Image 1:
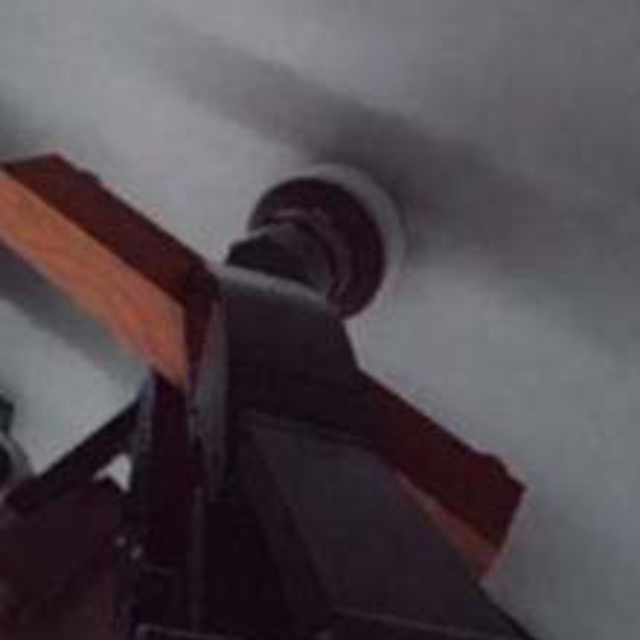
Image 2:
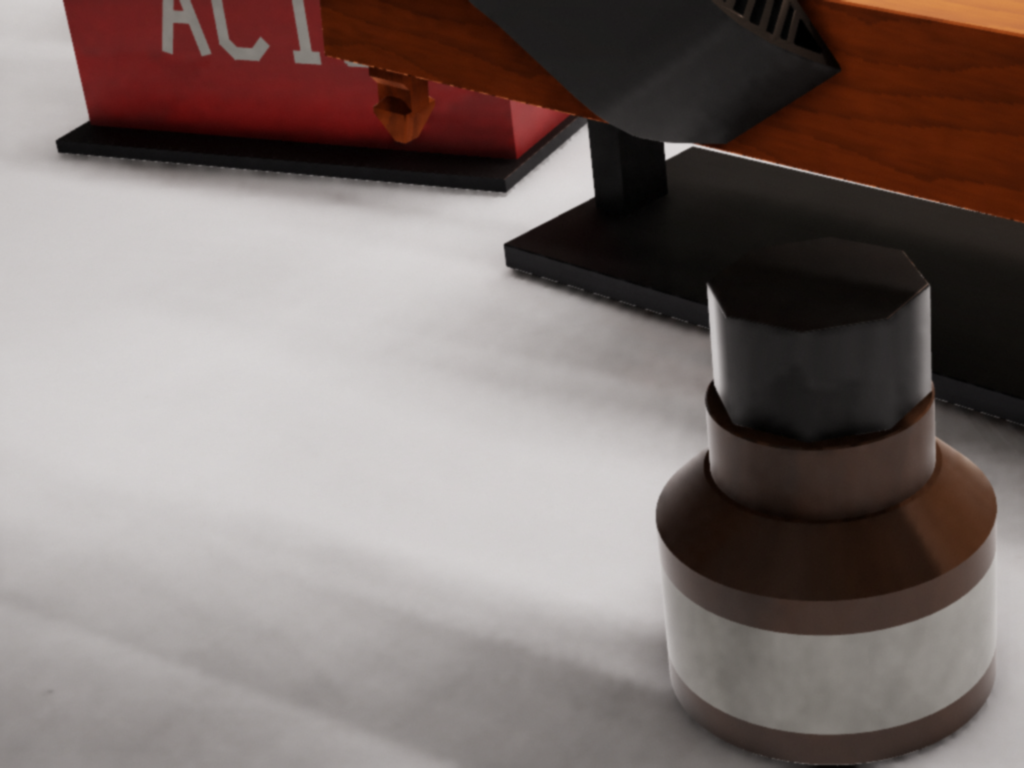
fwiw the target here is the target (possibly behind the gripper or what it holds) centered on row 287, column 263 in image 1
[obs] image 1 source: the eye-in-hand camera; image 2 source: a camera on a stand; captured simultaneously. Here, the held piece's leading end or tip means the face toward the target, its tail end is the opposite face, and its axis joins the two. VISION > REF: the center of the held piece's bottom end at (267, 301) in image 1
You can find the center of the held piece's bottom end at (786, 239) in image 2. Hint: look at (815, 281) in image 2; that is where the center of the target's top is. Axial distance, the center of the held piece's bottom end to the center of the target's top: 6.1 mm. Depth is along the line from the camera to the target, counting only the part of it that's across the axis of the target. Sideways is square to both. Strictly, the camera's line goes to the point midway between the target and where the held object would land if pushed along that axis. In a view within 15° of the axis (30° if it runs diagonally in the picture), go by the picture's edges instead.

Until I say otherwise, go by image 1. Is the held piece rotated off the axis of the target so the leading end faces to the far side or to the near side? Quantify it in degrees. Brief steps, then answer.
Leading end at (267, 301)
10 mm back along its center line: (250, 312)
If it were straight, that would be at (252, 313)
The difference has a component of 1.4 px to the far side
At about 2.96 px/mm, that's 1.4 / 2.96 = 0.5 mm
Its tail end leans asin(0.5 / 10) = 3° that way, so its leading end points to the near side
Answer: Near side, 3 degrees
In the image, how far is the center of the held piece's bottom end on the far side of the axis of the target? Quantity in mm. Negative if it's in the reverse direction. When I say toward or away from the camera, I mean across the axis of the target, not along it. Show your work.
Image 1: leading end at (267, 301), target at (263, 287)
Image 2: leading end at (786, 239), target at (815, 281)
Let g be the gap along the axis, d the offset away from image 1's camera, and s the offset downward in image 1
s ≈ 4.0 mm
In image 1 it looks 1.5 mm out along the axis: 0.54 g + 0.84 d - 0.01 s = 1.5
In image 2 it looks 6.4 mm out along the axis: 0.9 g + 0.24 d + 0.36 s = 6.4
Solving: g = 6.1 mm, d = -2.1 mm
Answer: -2.1
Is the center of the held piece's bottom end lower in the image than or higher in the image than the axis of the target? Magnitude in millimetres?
Lower, 4.0 mm
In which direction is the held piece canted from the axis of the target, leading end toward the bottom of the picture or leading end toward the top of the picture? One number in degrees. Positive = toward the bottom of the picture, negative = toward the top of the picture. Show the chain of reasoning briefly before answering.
Leading end at (267, 301)
10 mm back along its center line: (250, 312)
If it were straight, that would be at (252, 313)
The difference has a component of 2.3 px toward the top of the picture
At about 3.65 px/mm, that's 2.3 / 3.65 = 0.6 mm
Its tail end leans asin(0.6 / 10) = 3° that way, so its leading end points toward the bottom of the picture
Answer: 3
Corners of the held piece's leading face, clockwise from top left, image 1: (97, 173), (504, 459), (496, 473), (93, 185)
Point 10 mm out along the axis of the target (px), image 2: (812, 218)
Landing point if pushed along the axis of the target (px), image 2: (788, 277)
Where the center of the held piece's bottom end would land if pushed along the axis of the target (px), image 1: (276, 294)
